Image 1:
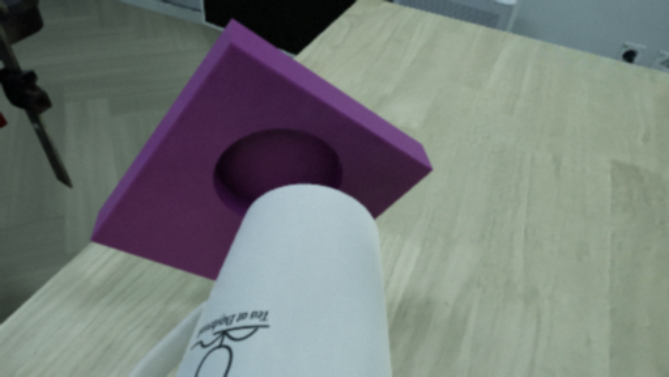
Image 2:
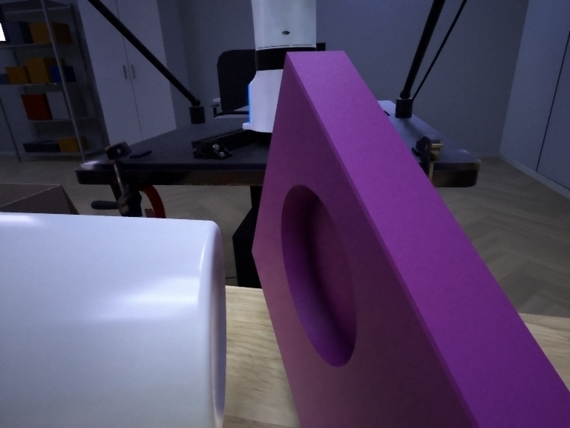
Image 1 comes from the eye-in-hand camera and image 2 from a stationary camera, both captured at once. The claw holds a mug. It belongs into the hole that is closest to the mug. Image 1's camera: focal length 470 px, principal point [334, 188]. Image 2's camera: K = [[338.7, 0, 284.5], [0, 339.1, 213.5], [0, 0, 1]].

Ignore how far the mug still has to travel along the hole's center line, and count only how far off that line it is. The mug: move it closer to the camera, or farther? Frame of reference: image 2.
Farther
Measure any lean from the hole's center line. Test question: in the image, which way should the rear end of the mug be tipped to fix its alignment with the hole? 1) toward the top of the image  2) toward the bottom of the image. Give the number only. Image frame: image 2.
2
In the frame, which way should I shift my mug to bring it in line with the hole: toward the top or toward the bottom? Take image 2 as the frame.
top
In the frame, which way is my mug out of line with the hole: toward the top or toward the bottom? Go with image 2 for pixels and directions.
bottom
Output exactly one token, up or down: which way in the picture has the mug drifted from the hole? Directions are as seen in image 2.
down
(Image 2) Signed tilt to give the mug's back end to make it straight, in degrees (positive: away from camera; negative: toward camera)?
-9.3°
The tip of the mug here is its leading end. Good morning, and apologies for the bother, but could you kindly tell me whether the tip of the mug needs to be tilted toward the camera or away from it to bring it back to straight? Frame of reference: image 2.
Away
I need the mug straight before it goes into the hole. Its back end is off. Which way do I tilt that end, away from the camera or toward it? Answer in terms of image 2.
Toward the camera.
